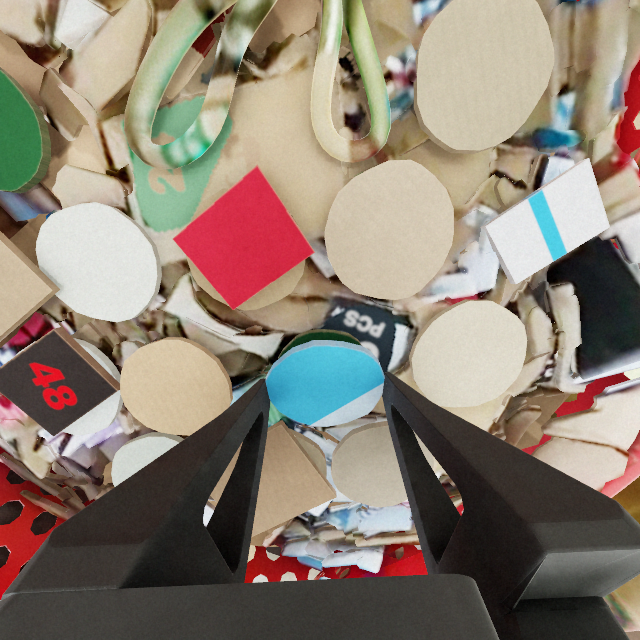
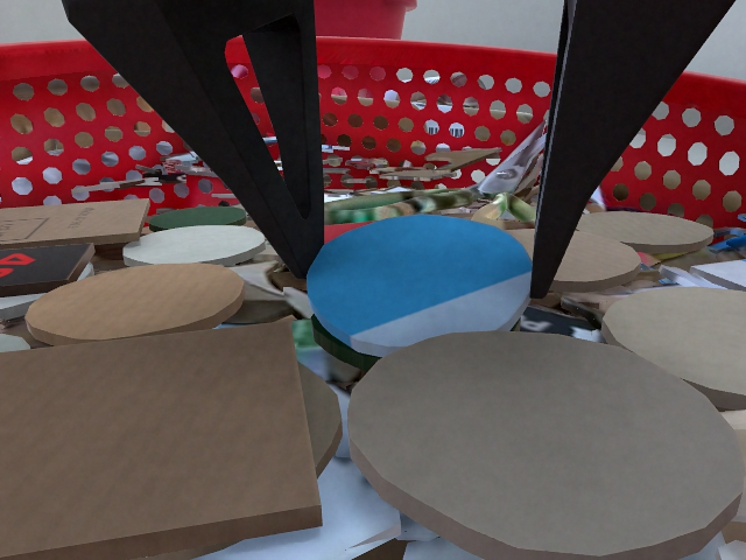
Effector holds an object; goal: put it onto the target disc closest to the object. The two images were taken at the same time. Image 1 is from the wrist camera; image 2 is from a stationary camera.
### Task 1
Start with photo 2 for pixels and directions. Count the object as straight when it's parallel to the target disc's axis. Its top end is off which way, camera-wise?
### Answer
Toward the camera.

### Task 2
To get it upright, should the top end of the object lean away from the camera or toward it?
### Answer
away

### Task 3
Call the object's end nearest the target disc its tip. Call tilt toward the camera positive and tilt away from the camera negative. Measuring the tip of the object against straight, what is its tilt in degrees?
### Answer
-16°

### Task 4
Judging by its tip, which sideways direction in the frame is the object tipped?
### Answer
Right

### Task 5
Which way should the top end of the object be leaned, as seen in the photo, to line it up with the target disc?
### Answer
Right

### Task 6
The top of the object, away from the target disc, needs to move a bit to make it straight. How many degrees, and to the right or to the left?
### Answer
3° to the right
